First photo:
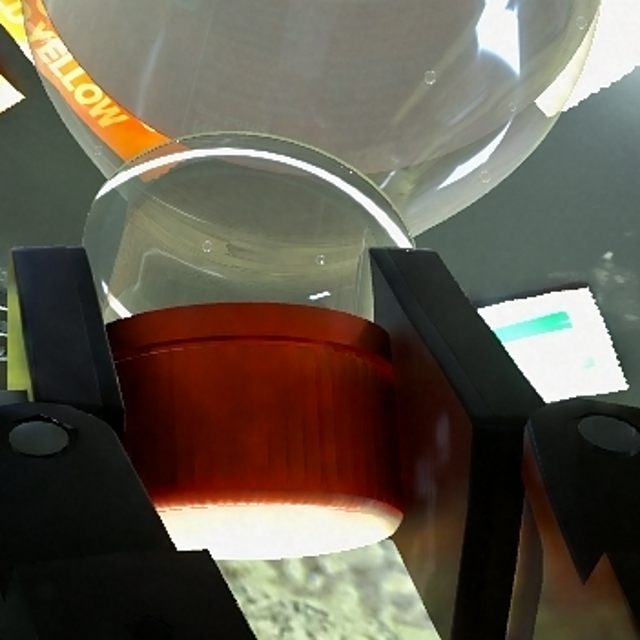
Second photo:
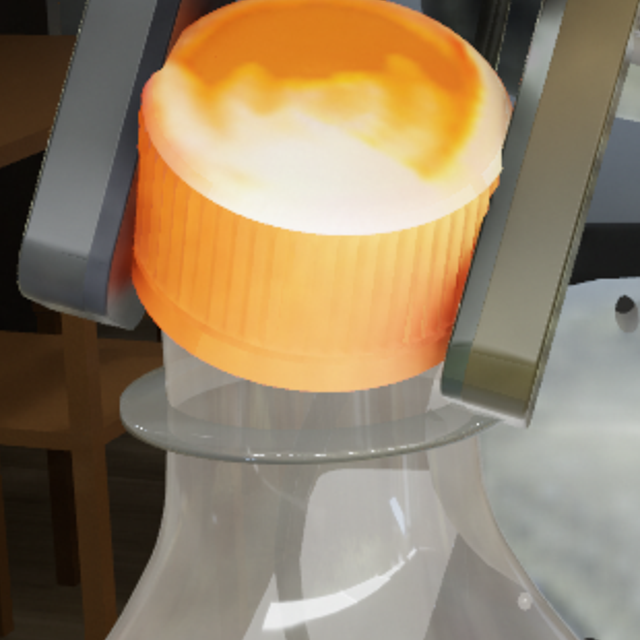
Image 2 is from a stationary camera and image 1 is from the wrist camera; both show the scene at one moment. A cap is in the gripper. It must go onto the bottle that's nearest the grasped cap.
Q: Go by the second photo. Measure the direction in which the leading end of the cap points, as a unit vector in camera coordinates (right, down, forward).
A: [-0.08, 0.68, 0.73]
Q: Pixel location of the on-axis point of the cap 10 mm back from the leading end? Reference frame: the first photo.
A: [236, 457]
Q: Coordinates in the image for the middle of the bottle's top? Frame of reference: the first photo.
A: [245, 274]
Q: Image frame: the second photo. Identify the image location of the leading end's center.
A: [312, 261]
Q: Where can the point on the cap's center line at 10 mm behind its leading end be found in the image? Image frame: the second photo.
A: [322, 166]
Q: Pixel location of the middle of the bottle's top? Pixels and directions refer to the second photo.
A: [320, 384]
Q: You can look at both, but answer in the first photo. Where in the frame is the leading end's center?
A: [231, 351]
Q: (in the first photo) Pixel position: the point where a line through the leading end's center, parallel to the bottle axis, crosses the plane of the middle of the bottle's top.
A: [244, 276]
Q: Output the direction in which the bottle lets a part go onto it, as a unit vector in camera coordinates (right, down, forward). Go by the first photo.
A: [0.25, -0.60, 0.76]
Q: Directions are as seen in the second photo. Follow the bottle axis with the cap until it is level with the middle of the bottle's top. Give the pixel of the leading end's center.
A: [318, 385]
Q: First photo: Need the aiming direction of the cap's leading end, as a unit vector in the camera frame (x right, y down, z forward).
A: [0.02, -0.91, 0.42]
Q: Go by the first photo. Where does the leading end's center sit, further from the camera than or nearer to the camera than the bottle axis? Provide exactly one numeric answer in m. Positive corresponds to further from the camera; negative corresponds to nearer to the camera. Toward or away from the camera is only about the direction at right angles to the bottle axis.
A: 0.000
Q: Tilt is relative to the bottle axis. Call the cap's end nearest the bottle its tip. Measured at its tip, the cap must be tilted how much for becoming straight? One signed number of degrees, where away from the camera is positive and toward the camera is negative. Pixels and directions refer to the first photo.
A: +28°
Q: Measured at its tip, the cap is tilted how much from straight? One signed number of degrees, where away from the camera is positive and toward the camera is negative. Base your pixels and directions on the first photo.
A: -28°
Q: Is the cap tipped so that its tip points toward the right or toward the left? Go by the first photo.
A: Its tip points toward the left.
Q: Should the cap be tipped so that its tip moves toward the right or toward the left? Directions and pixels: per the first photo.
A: Its tip should move toward the right.
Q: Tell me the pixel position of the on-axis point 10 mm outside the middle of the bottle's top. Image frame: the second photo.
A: [314, 264]
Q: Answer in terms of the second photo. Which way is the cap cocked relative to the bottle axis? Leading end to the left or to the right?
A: left
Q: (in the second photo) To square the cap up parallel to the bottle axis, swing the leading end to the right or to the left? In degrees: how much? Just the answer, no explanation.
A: 7 degrees right
